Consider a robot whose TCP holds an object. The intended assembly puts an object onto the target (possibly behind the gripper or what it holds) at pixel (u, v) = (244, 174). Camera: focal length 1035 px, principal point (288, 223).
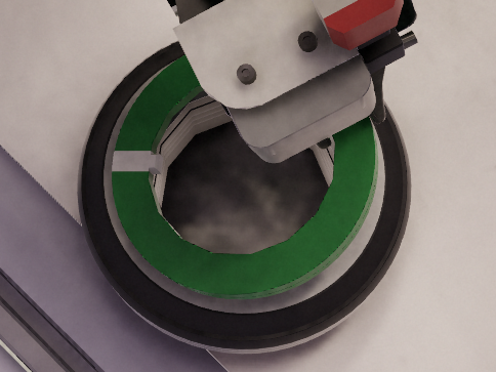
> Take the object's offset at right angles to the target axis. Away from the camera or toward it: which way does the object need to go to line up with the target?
away
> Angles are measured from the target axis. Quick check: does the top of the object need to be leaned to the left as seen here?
No.
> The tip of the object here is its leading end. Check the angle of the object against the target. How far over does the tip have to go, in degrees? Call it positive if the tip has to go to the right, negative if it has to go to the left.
-14°
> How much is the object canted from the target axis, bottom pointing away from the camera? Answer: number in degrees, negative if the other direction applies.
-3
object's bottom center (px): (246, 169)
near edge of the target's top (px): (249, 318)
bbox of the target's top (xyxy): [99, 38, 389, 317]
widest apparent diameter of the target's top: 290 px
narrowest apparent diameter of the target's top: 277 px
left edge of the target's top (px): (98, 178)
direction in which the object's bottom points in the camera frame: [0.21, 0.26, 0.94]
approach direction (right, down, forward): [-0.03, 0.23, 0.97]
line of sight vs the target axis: 16°
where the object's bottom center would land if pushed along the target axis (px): (246, 179)
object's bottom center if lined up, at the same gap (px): (244, 163)
